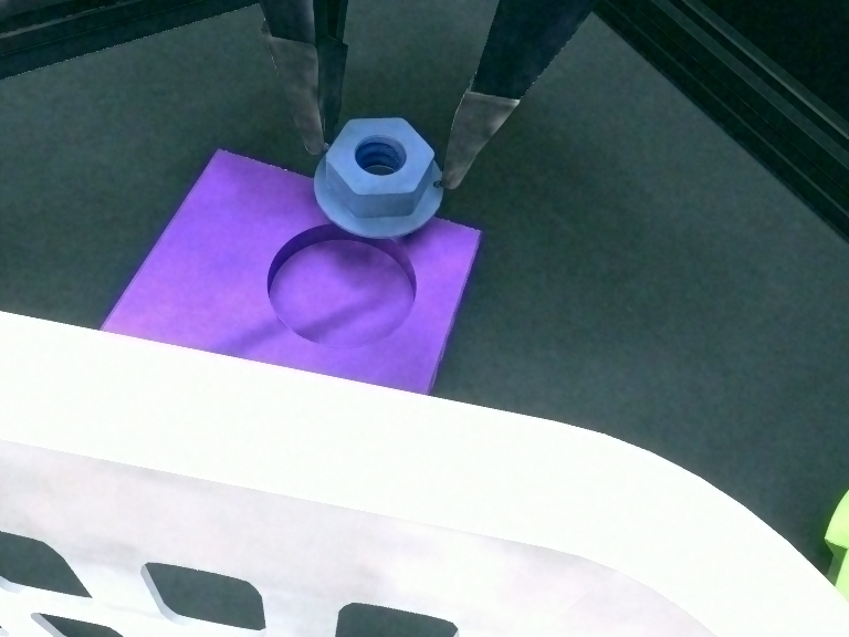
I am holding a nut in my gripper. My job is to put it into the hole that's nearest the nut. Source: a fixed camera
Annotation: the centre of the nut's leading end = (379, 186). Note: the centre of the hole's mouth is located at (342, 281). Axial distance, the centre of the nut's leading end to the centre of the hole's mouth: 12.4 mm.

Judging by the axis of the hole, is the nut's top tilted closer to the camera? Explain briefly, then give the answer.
Leading end at (379, 186)
10 mm back along its center line: (380, 161)
If it were straight, that would be at (381, 159)
The difference has a component of 1.6 px closer to the camera
At about 2.96 px/mm, that's 1.6 / 2.96 = 0.5 mm
Its top leans asin(0.5 / 10) = 3° that way, so its leading end points farther from the camera
Answer: Yes
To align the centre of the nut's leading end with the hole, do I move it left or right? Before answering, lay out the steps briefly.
Leading end at (379, 186), hole at (342, 281)
Gap along the axis ≈ 12.4 mm
Pushed straight in, it lands at (376, 216)
Its miss has a component of 29.9 px right
Scale that way ≈ 3.72 px/mm
Offset = 29.9 / 3.72 = 8.0 mm
Answer: Left
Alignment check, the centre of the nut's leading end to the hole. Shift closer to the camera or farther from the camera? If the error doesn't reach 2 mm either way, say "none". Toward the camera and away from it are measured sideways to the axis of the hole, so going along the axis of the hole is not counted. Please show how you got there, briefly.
Leading end at (379, 186), hole at (342, 281)
Gap along the axis ≈ 12.4 mm
Pushed straight in, it lands at (376, 216)
Its miss has a component of 67.5 px farther from the camera
Scale that way ≈ 2.99 px/mm
Offset = 67.5 / 2.99 = 22.6 mm
Answer: Closer
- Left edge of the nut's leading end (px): (314, 182)
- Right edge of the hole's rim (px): (416, 286)
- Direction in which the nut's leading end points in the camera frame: [-0.09, 0.46, 0.88]
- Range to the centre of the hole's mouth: 18.3 cm
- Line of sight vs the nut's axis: 38 deg
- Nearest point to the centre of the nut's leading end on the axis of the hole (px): (343, 253)
